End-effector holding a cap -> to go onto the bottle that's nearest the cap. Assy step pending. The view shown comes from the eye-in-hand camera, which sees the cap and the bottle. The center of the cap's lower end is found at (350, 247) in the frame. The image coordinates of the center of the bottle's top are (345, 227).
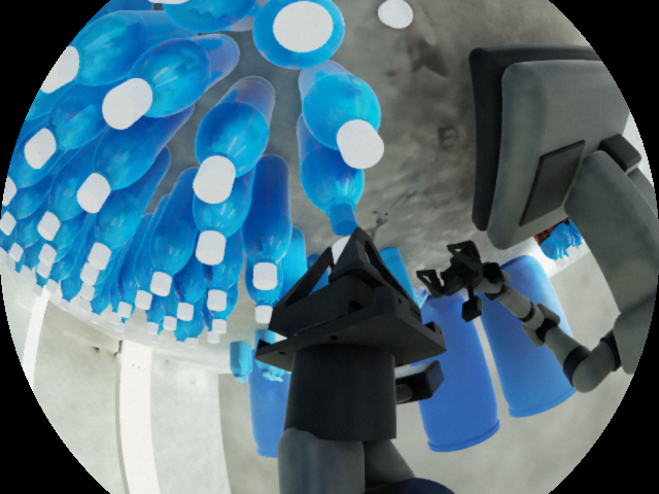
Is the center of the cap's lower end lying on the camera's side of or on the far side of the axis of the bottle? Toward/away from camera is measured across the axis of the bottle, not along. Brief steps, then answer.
Leading end at (350, 247), bottle at (345, 227)
Gap along the axis ≈ 28.6 mm
Pushed straight on, it lands at (343, 222)
Its miss has a component of 5.8 px towards the camera
Scale that way ≈ 0.7 px/mm
Offset = 5.8 / 0.7 = 8.3 mm
=> Camera's side
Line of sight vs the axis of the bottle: 50 degrees
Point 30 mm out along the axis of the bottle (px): (351, 254)
